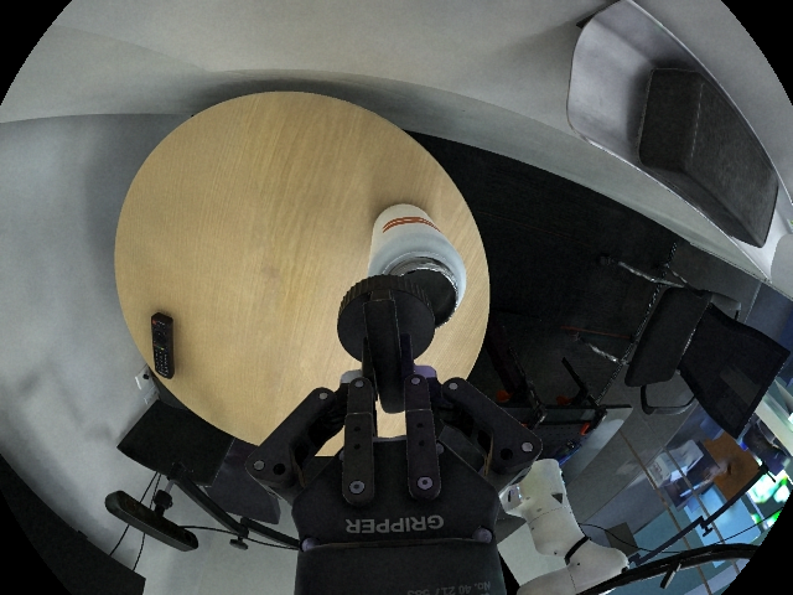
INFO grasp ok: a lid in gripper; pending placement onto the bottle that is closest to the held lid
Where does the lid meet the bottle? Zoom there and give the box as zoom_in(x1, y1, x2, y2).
zoom_in(260, 180, 490, 410)
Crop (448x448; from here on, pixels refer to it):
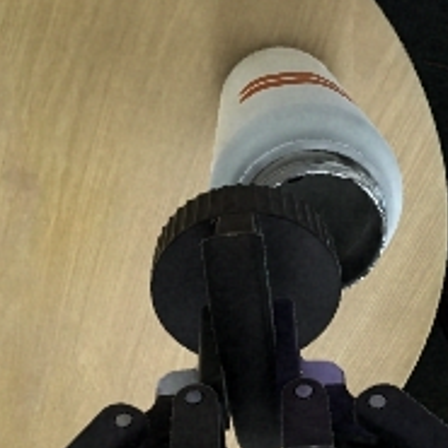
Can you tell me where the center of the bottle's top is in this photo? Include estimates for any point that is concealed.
[316, 237]
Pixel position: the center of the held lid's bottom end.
[245, 263]
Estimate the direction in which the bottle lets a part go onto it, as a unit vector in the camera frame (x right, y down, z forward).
[-0.04, -0.43, 0.90]
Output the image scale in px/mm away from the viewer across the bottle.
2.2
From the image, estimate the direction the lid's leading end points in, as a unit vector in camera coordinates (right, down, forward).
[-0.06, -0.52, 0.86]
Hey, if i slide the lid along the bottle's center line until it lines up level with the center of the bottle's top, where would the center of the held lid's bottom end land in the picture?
[244, 245]
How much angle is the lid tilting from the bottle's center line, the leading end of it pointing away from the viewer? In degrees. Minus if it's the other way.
-6
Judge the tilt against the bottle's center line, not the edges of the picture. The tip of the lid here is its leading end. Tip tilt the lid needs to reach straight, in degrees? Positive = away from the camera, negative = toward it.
+6°
